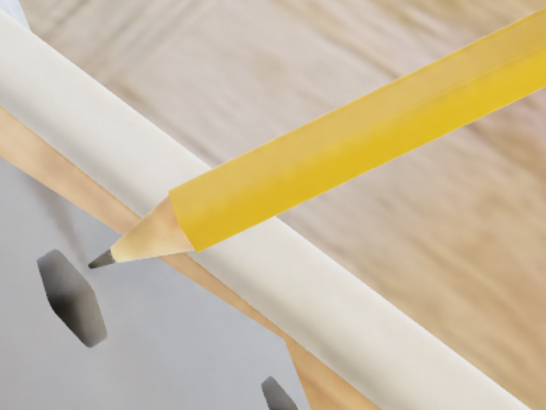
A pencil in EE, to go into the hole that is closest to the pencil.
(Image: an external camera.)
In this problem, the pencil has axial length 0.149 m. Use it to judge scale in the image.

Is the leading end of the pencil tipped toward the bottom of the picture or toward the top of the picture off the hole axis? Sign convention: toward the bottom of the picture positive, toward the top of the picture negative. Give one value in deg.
-5
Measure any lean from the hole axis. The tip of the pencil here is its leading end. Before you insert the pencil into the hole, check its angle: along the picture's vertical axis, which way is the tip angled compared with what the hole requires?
Up
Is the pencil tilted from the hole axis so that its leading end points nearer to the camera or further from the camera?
Nearer
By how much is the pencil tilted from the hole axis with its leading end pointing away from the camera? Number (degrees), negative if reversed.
-4
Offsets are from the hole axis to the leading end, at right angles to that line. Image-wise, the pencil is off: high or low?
High
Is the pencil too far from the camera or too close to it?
Too far from the camera, by 8 mm.
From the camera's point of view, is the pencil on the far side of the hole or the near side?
The far side
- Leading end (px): (89, 266)
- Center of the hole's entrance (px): (72, 297)
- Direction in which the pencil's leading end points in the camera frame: [-0.89, 0.44, 0.14]
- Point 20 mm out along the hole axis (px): (235, 200)
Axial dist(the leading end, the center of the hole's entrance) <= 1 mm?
Yes
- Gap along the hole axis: 0 mm
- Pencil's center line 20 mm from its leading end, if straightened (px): (244, 174)
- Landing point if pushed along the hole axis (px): (86, 268)
